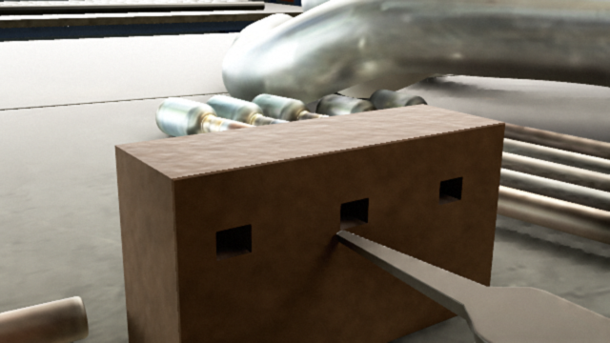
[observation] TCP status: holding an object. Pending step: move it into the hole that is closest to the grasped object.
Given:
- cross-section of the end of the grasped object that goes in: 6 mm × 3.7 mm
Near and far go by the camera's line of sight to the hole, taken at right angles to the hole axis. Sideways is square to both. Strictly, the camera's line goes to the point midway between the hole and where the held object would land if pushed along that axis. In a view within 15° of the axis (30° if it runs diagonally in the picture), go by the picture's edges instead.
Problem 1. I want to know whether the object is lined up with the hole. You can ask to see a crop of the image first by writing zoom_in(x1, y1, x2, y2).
zoom_in(250, 150, 400, 300)
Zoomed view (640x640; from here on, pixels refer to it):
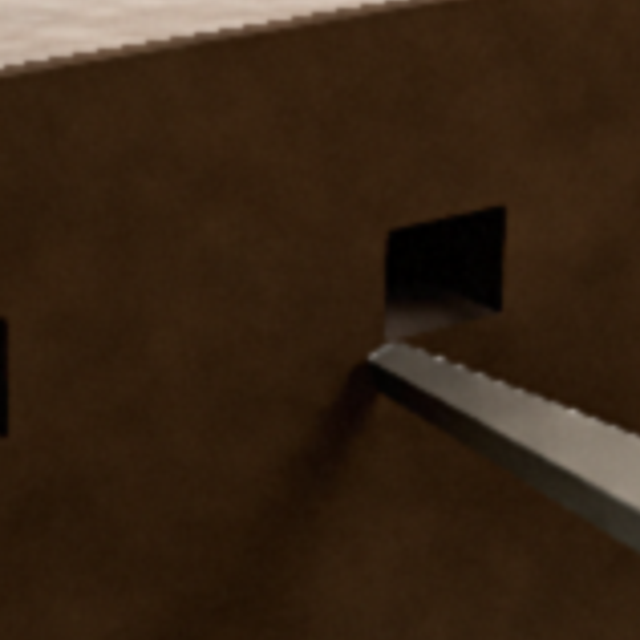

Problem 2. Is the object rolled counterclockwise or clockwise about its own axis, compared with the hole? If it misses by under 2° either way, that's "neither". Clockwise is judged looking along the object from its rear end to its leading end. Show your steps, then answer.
Across its leading end, its midline runs from (365, 372) to (396, 353)
Matched to the hole, that would run from (364, 367) to (396, 358)
So it's rolled about 17° counterclockwise
=> Counterclockwise

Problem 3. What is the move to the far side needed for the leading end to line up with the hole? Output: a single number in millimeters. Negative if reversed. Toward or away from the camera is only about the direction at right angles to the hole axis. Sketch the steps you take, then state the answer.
Leading end at (380, 362), hole at (445, 272)
Gap along the axis ≈ 0.6 mm
Pushed straight in, it lands at (375, 360)
Its miss has a component of 25.9 px to the near side
Scale that way ≈ 10.95 px/mm
Offset = 25.9 / 10.95 = 2.4 mm
=> 2.4
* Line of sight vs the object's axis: 43°
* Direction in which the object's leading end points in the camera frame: [-0.58, -0.23, 0.78]
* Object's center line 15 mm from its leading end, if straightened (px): (527, 437)
